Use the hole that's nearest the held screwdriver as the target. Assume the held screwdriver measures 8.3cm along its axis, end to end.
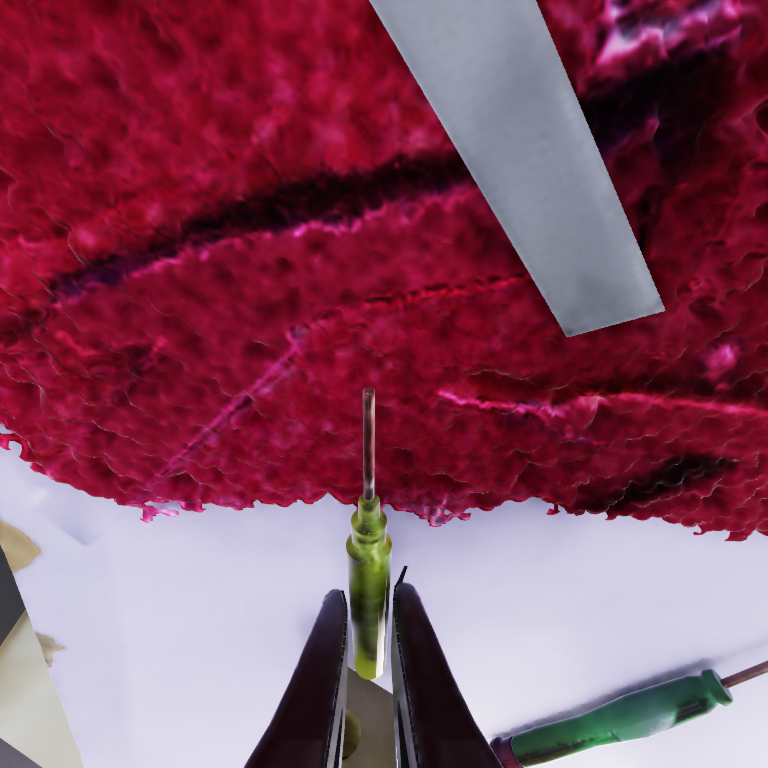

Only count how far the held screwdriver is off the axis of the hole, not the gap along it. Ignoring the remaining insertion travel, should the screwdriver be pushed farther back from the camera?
No.
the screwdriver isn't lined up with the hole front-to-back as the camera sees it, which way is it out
back, away from the camera
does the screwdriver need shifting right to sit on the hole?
no
